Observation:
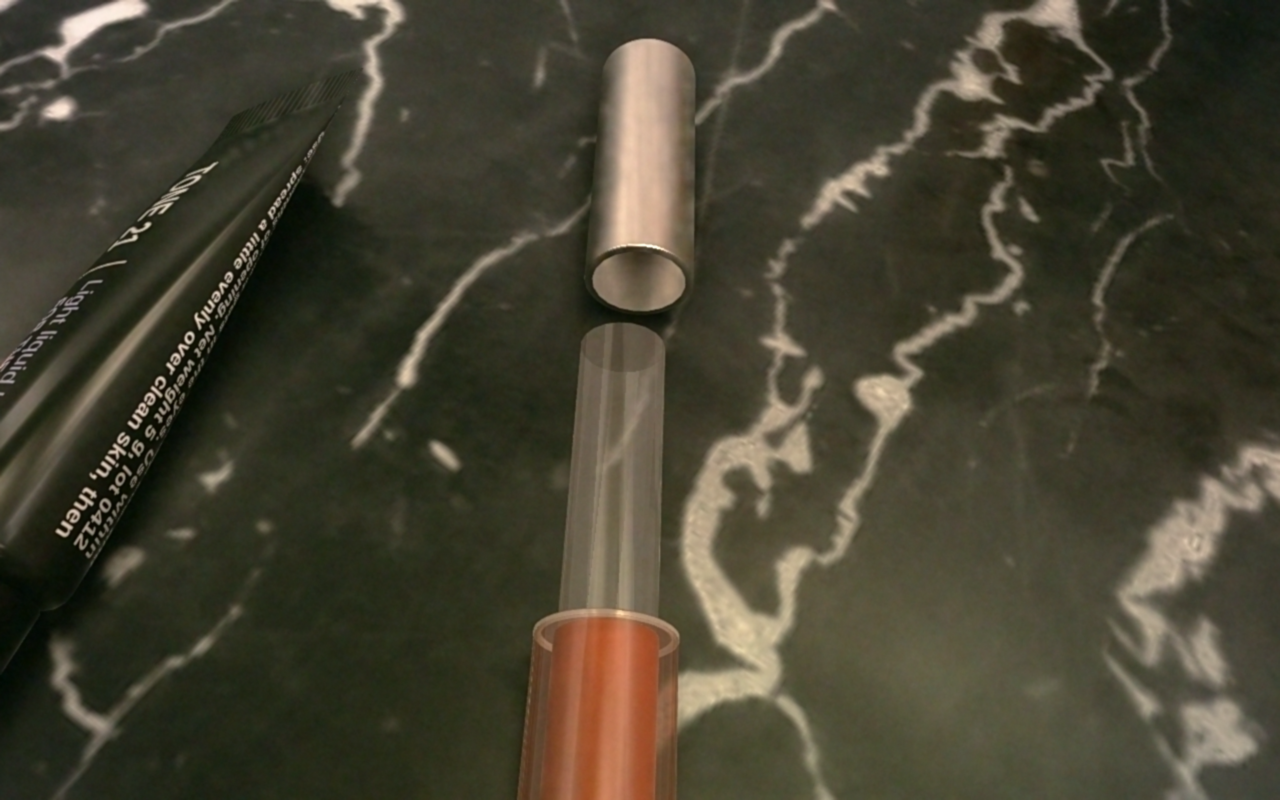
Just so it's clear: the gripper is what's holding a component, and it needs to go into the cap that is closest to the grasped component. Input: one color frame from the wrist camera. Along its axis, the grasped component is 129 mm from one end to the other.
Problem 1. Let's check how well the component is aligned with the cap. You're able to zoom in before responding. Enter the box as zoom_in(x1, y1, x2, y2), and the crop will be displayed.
zoom_in(370, 160, 780, 570)
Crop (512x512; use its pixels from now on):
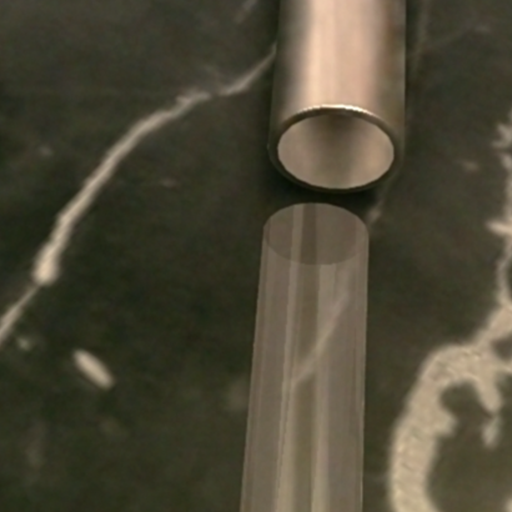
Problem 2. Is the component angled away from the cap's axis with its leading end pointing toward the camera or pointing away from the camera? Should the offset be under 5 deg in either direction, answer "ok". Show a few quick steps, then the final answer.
If it were straight, the component would be seen about 55° from end-on
It's seen about 54° from end-on
Its tail end leans 55 - 54 = 1° toward the camera, so its leading end points away from the camera
=> ok
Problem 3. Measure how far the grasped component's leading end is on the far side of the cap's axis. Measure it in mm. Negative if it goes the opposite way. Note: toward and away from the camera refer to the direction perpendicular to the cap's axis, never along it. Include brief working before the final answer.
Leading end at (315, 235), cap at (335, 152)
Gap along the axis ≈ 9.0 mm
Pushed straight in, it lands at (320, 163)
Its miss has a component of 11.9 px away from the camera
Scale that way ≈ 6.11 px/mm
Offset = 11.9 / 6.11 = 1.9 mm
=> +1.9
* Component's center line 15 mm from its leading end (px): (308, 365)
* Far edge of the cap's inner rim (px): (333, 188)
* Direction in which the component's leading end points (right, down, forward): [0.04, -0.84, 0.54]
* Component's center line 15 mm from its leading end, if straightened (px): (308, 366)
